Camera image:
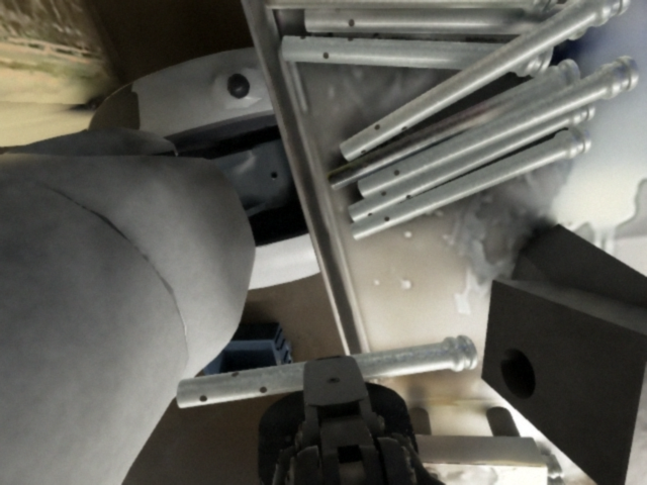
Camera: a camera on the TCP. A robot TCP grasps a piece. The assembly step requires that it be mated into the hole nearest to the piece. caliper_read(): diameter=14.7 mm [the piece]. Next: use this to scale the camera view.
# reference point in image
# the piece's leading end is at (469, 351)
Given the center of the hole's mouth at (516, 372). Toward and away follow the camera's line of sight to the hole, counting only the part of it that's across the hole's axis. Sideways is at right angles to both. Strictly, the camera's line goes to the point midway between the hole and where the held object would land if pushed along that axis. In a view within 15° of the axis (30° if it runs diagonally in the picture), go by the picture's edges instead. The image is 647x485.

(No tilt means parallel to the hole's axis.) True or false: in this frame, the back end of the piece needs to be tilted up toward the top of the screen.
True

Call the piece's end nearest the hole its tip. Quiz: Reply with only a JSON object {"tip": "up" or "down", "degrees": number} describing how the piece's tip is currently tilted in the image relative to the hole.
{"tip": "up", "degrees": 8}

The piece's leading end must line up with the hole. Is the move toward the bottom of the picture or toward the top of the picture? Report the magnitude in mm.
8.8 mm down
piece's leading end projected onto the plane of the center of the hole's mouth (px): (502, 351)
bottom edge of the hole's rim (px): (522, 399)

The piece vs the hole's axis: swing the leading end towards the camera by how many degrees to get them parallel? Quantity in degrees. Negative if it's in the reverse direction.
-5
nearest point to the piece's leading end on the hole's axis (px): (481, 372)
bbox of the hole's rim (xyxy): [500, 348, 535, 399]
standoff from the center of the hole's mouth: 16.0 mm
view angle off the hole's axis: 54°
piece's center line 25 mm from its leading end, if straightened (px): (416, 350)

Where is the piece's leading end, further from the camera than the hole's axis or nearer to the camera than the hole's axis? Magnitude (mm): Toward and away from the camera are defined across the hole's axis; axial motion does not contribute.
6.6 mm further

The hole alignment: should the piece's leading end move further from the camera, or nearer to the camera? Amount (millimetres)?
6.6 mm nearer
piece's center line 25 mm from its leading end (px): (415, 359)
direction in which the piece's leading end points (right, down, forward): [0.99, -0.12, 0.07]
